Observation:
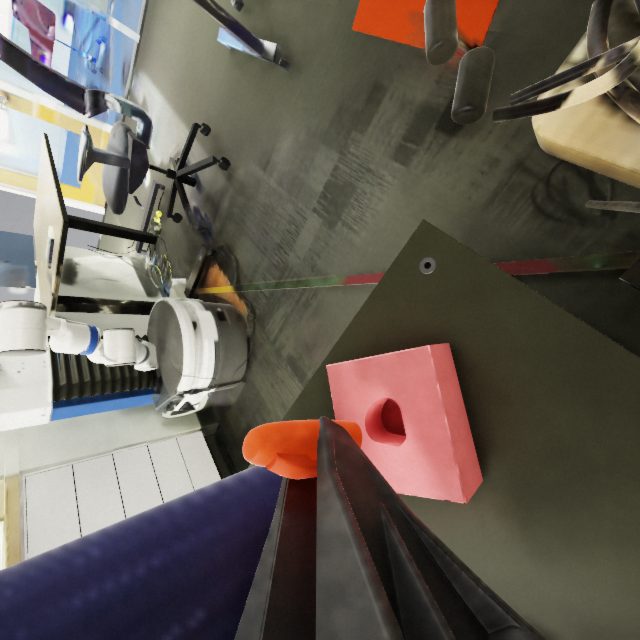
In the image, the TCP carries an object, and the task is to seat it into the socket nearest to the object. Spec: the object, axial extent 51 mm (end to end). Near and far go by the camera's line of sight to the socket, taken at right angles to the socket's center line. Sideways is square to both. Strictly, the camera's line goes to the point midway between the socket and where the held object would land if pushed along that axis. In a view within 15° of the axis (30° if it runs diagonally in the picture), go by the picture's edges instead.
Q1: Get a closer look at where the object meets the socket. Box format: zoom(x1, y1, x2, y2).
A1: zoom(190, 350, 420, 580)
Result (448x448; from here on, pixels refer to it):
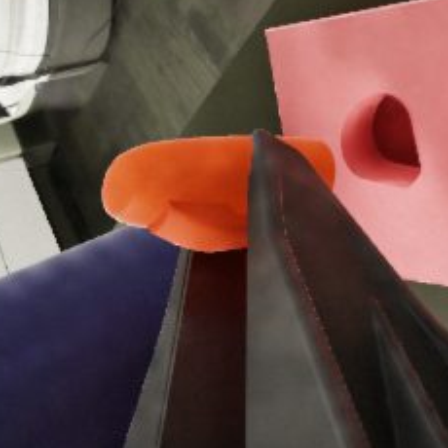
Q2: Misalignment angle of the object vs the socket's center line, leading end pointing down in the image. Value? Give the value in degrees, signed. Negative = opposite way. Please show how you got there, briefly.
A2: Leading end at (304, 186)
50 mm back along its center line: (122, 188)
If it were straight, that would be at (127, 271)
The difference has a component of 78.5 px up in the image
At about 6.14 px/mm, that's 78.5 / 6.14 = 12.8 mm
Its back end leans asin(12.8 / 50) = 15° that way, so its leading end points down in the image
Final answer: 15
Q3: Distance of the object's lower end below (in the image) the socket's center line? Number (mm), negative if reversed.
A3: 2.4
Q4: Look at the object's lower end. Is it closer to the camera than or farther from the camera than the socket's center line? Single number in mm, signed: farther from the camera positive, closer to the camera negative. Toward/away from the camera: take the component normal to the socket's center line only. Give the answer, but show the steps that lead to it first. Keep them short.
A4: Leading end at (304, 186), socket at (378, 140)
Gap along the axis ≈ 22.1 mm
Pushed straight in, it lands at (355, 161)
Its miss has a component of 29.3 px farther from the camera
Scale that way ≈ 3.14 px/mm
Offset = 29.3 / 3.14 = 9.3 mm
Final answer: 9.3
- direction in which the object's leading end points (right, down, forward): [0.71, 0.27, 0.65]
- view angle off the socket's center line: 34°
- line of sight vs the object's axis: 41°
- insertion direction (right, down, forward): [0.67, 0.02, 0.74]
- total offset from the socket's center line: 9.6 mm
